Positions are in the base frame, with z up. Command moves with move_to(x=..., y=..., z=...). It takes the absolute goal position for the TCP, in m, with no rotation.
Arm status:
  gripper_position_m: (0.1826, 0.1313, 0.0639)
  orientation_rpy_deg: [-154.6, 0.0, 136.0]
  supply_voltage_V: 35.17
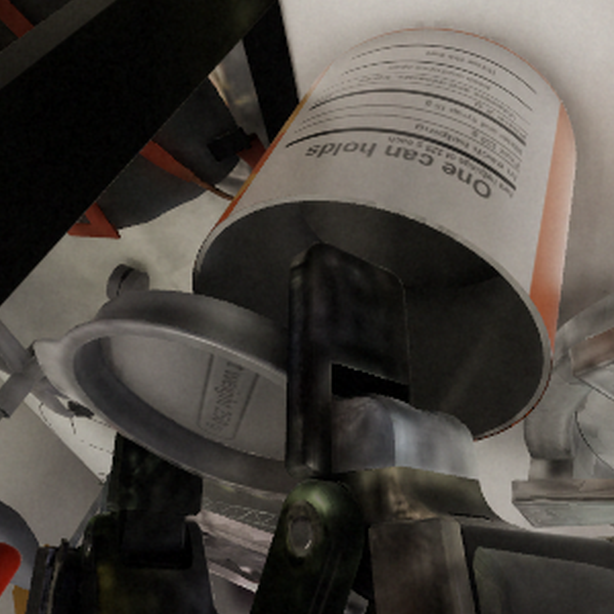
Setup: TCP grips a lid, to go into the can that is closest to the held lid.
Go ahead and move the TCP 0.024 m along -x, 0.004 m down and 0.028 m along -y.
move_to(x=0.1586, y=0.1033, z=0.0599)
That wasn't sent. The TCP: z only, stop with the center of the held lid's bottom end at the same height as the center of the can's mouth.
move_to(x=0.1826, y=0.1313, z=0.0571)
